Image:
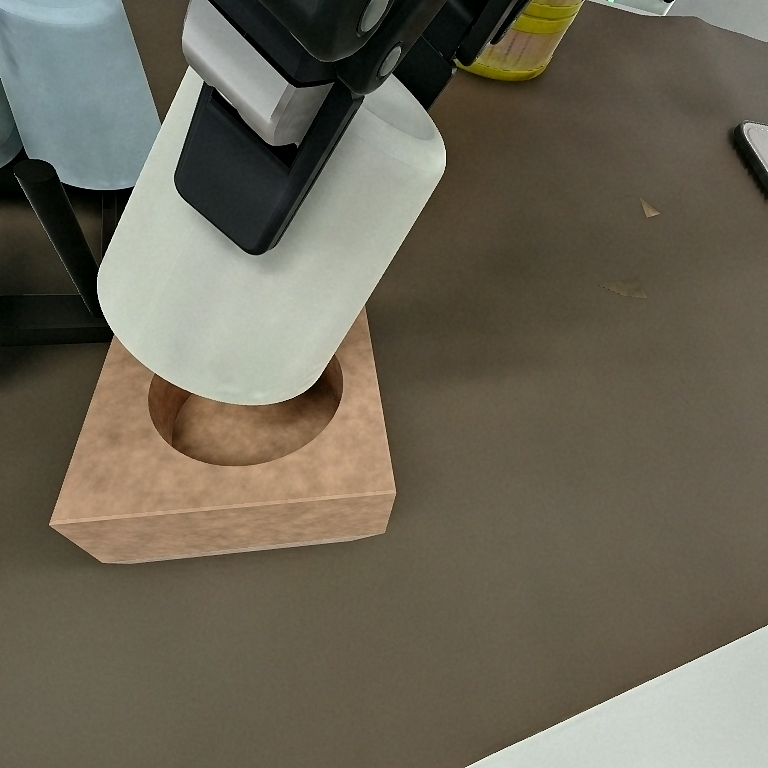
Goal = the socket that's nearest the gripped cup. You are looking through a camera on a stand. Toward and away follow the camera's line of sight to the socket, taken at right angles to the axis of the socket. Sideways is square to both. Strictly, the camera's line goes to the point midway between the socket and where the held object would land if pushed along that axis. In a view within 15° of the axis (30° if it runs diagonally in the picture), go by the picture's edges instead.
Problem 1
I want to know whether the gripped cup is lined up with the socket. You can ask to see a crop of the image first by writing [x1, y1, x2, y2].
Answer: [0, 130, 470, 600]
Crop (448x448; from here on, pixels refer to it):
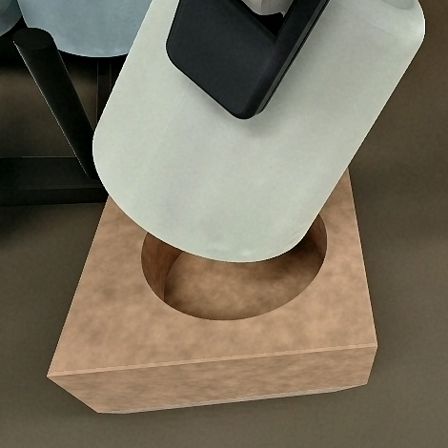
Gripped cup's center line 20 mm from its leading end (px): [239, 132]
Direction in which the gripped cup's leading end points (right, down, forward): [-0.57, 0.54, 0.62]
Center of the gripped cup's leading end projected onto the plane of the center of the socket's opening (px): [237, 247]
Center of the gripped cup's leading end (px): [218, 172]
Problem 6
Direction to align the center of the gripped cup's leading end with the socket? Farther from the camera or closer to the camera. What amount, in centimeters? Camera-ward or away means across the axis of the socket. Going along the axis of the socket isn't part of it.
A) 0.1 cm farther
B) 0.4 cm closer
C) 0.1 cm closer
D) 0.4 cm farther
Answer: D
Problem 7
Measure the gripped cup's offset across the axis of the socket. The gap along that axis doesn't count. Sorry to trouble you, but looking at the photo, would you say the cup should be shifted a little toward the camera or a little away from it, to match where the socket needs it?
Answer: away
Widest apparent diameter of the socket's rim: 188 px
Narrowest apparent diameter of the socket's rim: 139 px
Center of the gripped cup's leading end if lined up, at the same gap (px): [220, 165]
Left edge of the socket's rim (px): [141, 261]
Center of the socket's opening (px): [238, 240]
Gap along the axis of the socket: 4.4 cm
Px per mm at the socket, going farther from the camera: 1.7
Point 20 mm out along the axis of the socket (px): [230, 210]
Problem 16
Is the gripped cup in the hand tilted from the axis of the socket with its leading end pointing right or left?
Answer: Left
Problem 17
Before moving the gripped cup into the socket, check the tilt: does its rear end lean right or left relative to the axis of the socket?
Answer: Right
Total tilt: 29 degrees
